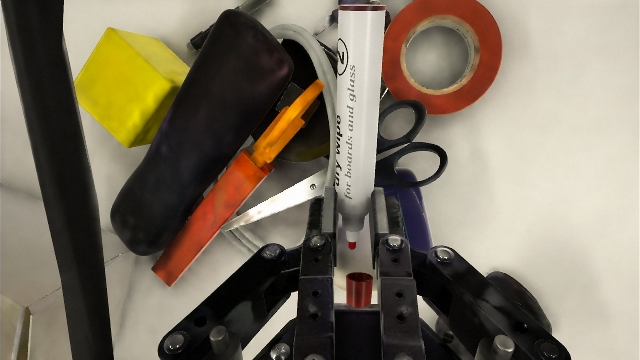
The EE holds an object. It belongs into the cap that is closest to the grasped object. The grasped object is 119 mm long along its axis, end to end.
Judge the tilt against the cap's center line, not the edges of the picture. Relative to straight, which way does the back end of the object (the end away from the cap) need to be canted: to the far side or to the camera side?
Far side

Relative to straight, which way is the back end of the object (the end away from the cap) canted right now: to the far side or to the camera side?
Camera side

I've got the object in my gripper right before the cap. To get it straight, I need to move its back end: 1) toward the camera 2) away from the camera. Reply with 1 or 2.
2

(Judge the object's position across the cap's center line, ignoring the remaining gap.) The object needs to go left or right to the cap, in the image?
Right

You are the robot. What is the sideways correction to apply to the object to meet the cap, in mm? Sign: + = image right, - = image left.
+4.7 mm

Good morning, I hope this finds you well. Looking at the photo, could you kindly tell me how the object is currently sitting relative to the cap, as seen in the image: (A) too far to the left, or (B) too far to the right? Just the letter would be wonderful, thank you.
A

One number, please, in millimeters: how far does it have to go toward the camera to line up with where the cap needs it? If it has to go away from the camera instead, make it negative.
-3.9 mm

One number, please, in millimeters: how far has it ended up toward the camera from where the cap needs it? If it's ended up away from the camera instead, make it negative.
+3.9 mm
